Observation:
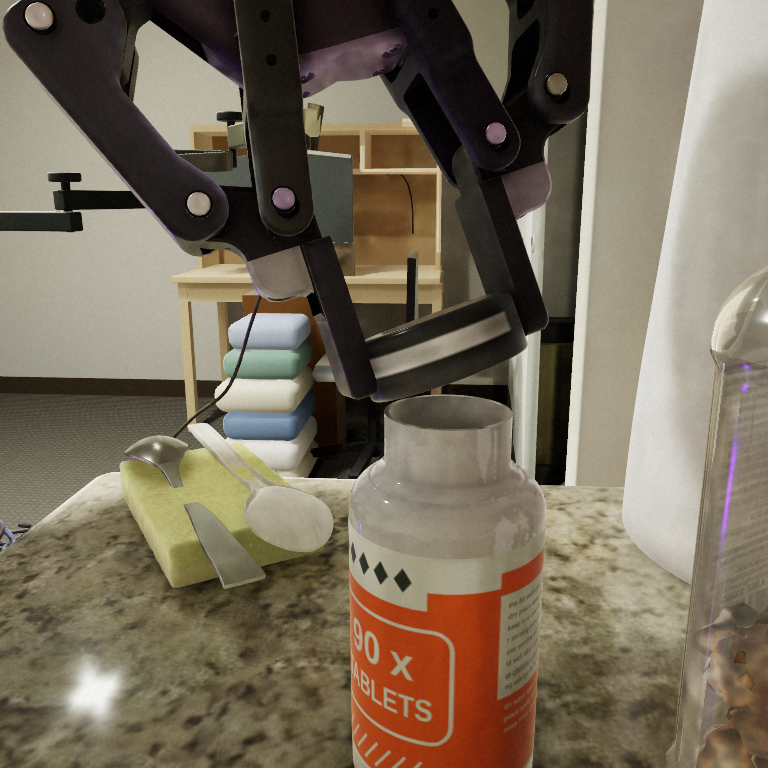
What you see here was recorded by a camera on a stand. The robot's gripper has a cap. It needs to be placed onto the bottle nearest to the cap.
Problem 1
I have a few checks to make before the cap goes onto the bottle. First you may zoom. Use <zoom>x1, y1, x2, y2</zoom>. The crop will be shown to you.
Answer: <zoom>350, 290, 570, 510</zoom>
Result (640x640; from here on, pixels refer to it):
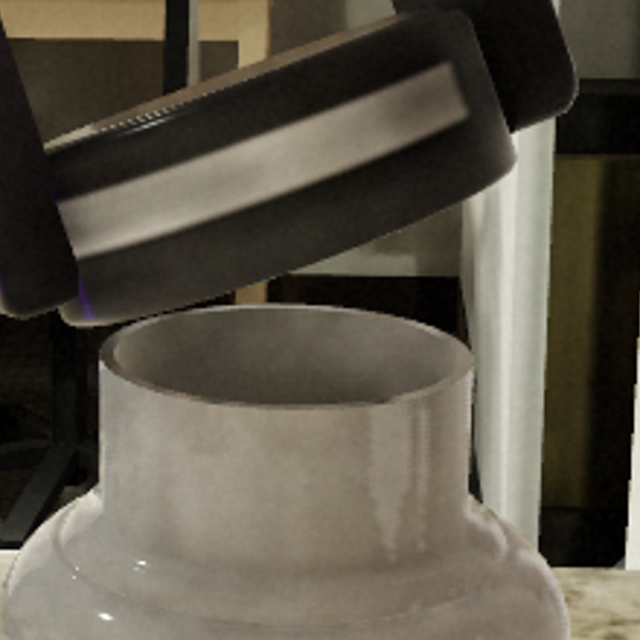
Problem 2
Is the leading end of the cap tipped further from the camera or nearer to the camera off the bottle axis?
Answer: Nearer
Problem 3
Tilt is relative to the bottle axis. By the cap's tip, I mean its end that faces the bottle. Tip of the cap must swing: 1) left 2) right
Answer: 1
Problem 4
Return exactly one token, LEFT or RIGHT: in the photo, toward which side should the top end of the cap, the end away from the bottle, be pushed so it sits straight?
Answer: RIGHT
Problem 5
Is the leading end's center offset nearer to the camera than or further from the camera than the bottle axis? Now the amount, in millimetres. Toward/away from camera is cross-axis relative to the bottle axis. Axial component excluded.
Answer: Nearer, 0.5 mm
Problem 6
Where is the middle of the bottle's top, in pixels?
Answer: (285, 352)
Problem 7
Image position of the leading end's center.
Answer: (289, 242)
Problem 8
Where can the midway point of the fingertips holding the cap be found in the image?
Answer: (268, 215)
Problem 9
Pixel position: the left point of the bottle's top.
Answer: (98, 348)
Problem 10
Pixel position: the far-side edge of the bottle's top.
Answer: (286, 304)
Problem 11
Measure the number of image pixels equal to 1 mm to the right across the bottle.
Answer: 11.8
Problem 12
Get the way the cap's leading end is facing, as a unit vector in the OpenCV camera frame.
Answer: [0.34, 0.93, 0.09]
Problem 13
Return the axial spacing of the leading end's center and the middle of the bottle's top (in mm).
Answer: 9.8 mm
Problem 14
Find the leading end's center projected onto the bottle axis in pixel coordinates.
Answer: (287, 241)
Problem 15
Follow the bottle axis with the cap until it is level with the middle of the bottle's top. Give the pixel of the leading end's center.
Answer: (287, 354)
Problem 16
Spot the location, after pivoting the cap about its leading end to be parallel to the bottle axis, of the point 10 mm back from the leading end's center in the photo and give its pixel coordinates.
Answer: (291, 124)
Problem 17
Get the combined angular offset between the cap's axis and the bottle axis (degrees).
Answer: 22°
